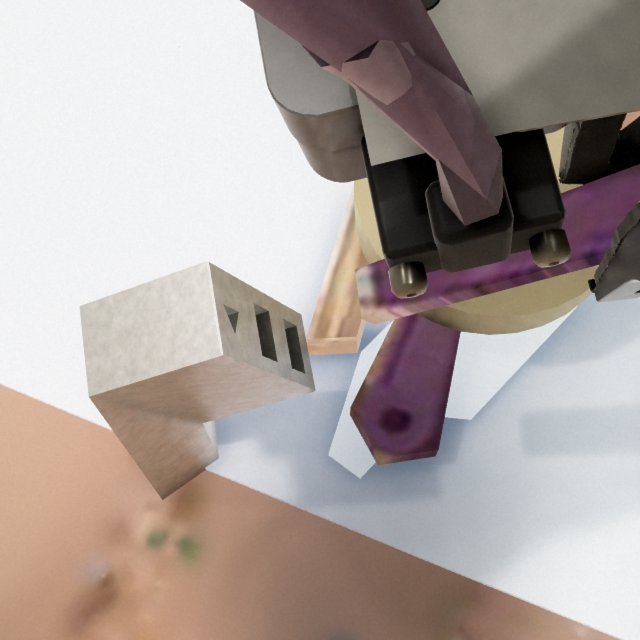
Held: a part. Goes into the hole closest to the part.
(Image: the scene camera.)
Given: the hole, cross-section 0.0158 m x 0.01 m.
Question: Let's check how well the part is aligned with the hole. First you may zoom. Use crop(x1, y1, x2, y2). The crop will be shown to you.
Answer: crop(230, 160, 500, 430)
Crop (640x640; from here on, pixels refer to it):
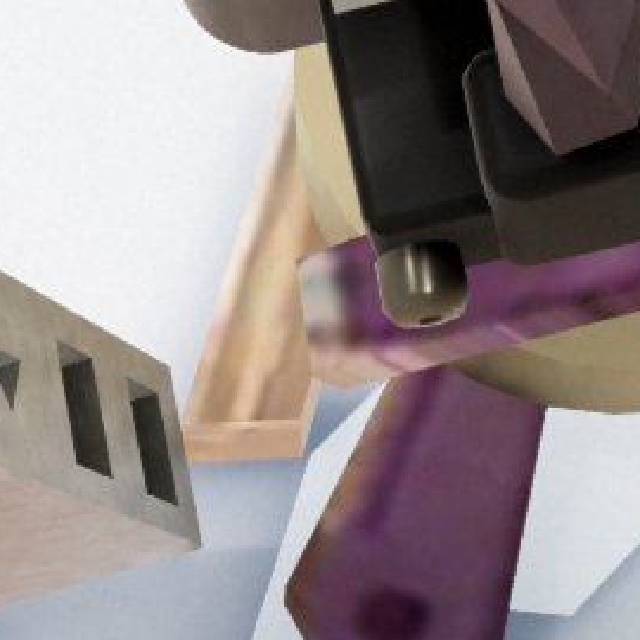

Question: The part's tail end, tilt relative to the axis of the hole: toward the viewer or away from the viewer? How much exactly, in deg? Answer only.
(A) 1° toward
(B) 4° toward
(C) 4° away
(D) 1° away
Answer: B

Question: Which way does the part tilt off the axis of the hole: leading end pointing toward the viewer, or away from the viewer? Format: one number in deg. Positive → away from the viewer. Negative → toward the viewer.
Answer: 4

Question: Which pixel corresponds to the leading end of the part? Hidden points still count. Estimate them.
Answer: [316, 326]

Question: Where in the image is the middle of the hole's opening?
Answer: [84, 409]

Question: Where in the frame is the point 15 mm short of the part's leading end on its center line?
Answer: [438, 288]

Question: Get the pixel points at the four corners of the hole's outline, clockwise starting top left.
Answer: [55, 337], [91, 357], [113, 479], [76, 464]

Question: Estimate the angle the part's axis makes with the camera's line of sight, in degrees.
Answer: 71

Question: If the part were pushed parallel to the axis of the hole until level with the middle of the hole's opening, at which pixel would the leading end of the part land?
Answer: [75, 402]

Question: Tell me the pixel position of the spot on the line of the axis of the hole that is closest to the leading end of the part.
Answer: [323, 334]
